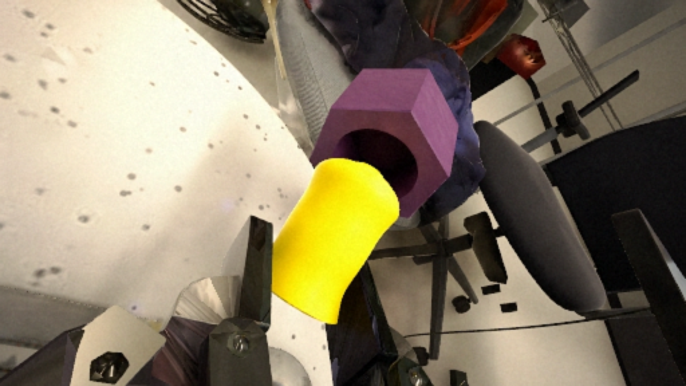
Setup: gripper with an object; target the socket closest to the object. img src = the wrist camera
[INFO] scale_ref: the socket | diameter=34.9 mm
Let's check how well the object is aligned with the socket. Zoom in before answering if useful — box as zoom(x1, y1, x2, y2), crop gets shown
zoom(140, 0, 480, 340)
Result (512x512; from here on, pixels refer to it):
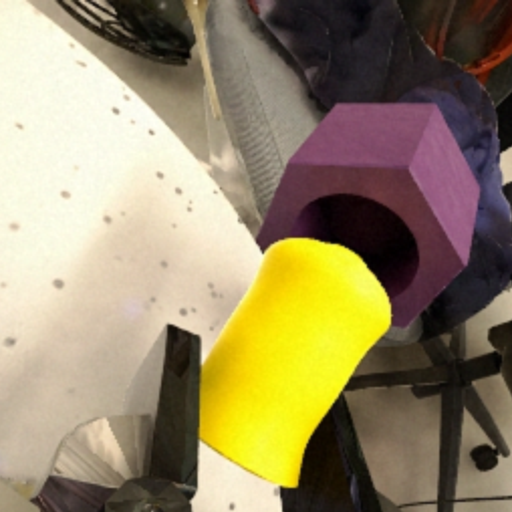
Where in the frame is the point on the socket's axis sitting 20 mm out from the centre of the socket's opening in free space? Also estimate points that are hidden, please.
[328, 302]
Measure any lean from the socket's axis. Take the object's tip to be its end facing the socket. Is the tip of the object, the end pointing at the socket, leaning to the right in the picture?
Yes
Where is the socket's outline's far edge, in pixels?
[331, 295]
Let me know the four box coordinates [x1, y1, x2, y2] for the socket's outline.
[290, 193, 419, 303]
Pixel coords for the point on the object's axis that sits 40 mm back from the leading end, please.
[254, 403]
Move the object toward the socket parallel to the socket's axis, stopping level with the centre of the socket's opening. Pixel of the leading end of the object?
[361, 229]
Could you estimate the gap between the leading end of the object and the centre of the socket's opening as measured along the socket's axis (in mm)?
10.9 mm
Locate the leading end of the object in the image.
[349, 254]
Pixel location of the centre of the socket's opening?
[351, 253]
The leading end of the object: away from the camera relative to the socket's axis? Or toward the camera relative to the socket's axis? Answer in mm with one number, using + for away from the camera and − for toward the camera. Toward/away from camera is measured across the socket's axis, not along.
-8.2
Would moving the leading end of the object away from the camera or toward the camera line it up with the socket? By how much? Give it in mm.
away, 8.2 mm
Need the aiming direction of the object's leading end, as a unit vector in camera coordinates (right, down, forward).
[0.53, -0.82, 0.19]
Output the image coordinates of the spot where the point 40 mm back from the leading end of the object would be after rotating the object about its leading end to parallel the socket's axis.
[284, 387]
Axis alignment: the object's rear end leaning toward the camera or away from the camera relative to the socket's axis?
away
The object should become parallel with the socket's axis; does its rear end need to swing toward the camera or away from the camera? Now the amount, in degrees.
toward, 32.7°
